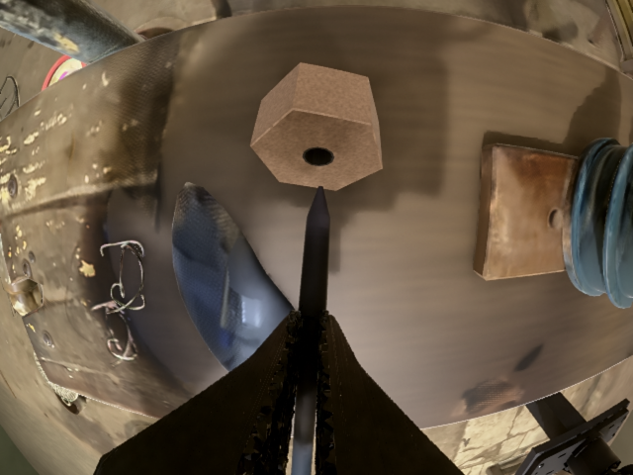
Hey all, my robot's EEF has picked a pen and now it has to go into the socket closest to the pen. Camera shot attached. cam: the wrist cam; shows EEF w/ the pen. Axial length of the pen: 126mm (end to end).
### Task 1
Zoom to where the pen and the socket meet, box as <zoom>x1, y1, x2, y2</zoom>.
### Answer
<zoom>190, 100, 370, 280</zoom>
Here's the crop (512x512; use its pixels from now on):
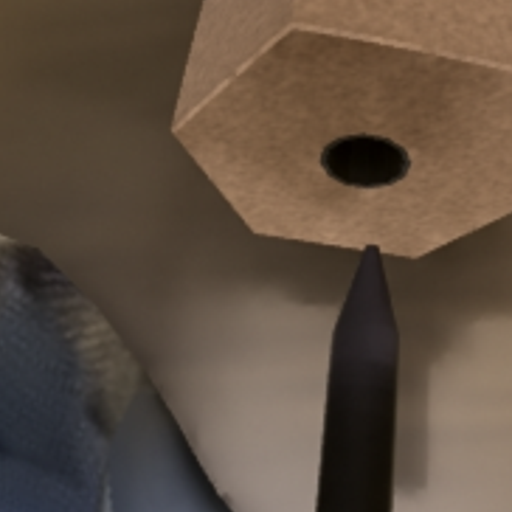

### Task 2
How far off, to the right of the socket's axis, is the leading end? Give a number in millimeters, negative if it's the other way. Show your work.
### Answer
Leading end at [372, 247], socket at [365, 162]
Gap along the axis ≈ 14.0 mm
Pushed straight in, it lands at [377, 163]
Its miss has a component of 11.9 px to the right
Scale that way ≈ 7.05 px/mm
Offset = 11.9 / 7.05 = 1.7 mm
Answer: 1.7

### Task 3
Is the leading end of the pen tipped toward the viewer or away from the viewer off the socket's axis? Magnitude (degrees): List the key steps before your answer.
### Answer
Leading end at [372, 247]
30 mm back along its center line: [356, 470]
If it were straight, that would be at [358, 463]
The difference has a component of 8.8 px away from the viewer
At about 2.26 px/mm, that's 8.8 / 2.26 = 3.9 mm
Its rear end leans asin(3.9 / 30) = 7° that way, so its leading end points toward the viewer
Answer: 7 degrees toward

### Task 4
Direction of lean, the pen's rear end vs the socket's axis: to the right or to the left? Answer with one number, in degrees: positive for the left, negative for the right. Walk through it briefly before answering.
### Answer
Leading end at [372, 247]
30 mm back along its center line: [356, 470]
If it were straight, that would be at [358, 463]
The difference has a component of 1.0 px to the left
At about 8.24 px/mm, that's 1.0 / 8.24 = 0.1 mm
Its rear end leans asin(0.1 / 30) = 0° that way
Answer: 0
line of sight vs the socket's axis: 53 degrees
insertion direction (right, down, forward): [0.06, -0.93, 0.36]
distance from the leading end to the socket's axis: 1.7 mm
